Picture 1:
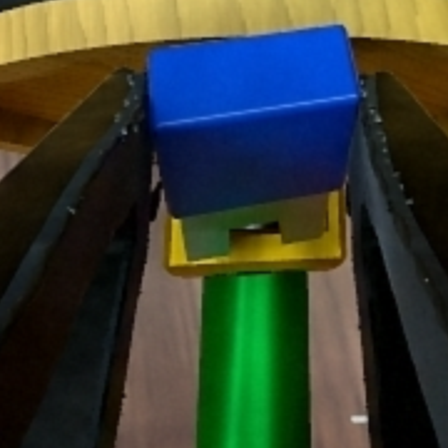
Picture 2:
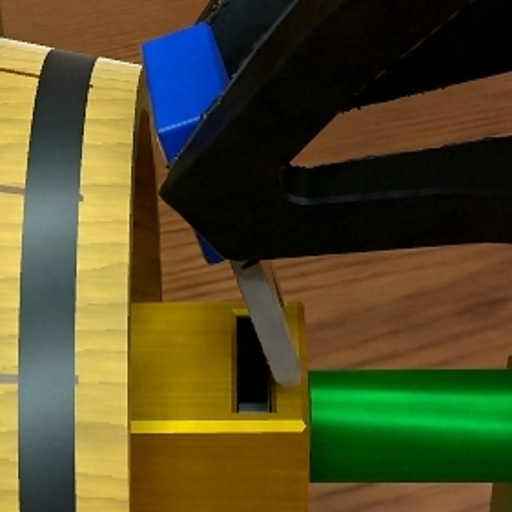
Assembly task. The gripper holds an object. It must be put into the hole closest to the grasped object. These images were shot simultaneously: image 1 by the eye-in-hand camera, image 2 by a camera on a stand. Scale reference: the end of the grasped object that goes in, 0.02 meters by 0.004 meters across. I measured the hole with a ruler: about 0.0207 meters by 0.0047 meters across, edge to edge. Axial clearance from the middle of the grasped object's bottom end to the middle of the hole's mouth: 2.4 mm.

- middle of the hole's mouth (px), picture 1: (256, 211)
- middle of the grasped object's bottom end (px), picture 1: (254, 243)
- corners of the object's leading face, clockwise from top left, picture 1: (190, 244), (315, 221), (318, 241), (191, 265)
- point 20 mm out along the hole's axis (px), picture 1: (255, 197)
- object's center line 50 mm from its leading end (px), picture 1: (254, 75)
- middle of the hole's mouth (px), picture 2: (253, 359)
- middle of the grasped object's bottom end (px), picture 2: (283, 347)
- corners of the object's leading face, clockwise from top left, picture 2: (264, 309), (283, 303), (303, 387), (283, 393)
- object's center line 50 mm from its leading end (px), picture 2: (183, 78)
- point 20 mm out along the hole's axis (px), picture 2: (252, 256)
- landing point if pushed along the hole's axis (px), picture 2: (283, 359)
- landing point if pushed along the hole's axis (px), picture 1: (254, 244)

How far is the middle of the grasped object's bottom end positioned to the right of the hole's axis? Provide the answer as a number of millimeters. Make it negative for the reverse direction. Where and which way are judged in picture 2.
4

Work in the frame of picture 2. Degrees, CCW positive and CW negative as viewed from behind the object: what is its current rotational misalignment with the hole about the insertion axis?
7°

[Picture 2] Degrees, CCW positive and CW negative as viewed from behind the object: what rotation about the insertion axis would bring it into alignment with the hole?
-7°

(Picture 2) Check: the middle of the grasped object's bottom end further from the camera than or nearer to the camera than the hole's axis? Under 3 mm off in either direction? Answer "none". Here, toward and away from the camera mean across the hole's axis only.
none

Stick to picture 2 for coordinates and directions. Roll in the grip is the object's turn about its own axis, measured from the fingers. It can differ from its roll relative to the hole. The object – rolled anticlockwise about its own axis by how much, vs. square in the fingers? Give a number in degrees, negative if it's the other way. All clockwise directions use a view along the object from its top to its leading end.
10
